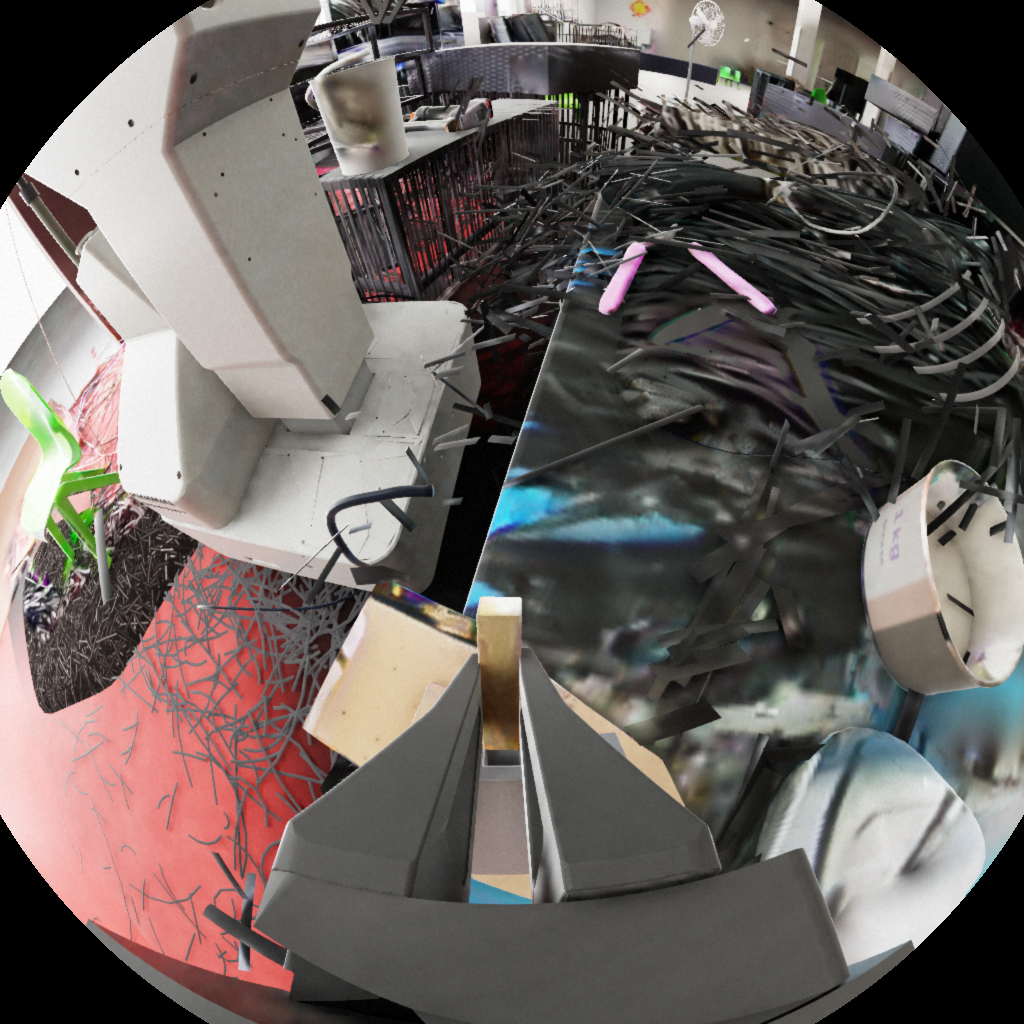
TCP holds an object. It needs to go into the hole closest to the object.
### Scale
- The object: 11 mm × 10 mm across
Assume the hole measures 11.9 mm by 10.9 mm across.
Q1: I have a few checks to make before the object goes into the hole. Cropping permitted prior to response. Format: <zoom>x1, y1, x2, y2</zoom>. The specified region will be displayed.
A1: <zoom>420, 610, 610, 800</zoom>
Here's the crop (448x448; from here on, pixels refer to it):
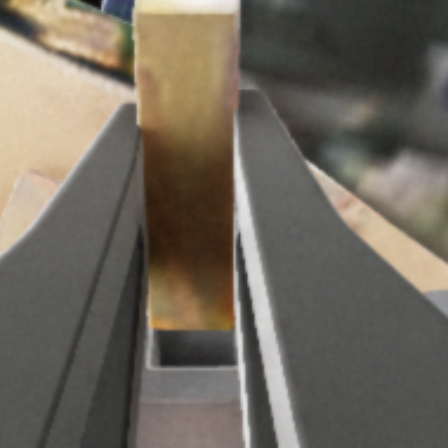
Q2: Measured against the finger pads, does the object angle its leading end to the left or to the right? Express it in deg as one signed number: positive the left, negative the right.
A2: 0
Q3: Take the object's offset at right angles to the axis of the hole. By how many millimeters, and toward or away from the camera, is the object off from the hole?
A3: 2 mm toward the camera.
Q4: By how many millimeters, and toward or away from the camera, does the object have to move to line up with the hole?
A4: 2 mm away from the camera.
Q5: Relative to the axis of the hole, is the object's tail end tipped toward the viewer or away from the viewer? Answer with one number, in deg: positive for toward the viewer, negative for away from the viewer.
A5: 12
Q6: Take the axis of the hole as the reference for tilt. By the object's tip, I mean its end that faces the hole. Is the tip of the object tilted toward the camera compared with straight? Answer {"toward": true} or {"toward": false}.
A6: {"toward": false}
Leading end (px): (193, 304)
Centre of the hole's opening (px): (196, 344)
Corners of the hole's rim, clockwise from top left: (153, 322), (238, 321), (241, 366), (150, 367)
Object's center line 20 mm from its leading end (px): (191, 192)
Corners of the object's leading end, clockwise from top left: (154, 278), (236, 280), (235, 332), (148, 330)
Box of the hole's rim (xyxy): [150, 321, 241, 367]
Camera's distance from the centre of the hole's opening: 13.9 cm
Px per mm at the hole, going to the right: 7.4
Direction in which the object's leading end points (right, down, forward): [0.00, 0.97, 0.24]
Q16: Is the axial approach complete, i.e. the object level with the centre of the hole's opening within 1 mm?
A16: No
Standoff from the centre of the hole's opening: 0.8 cm
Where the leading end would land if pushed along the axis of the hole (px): (194, 350)
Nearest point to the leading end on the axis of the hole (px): (194, 298)
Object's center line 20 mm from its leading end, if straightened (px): (190, 174)
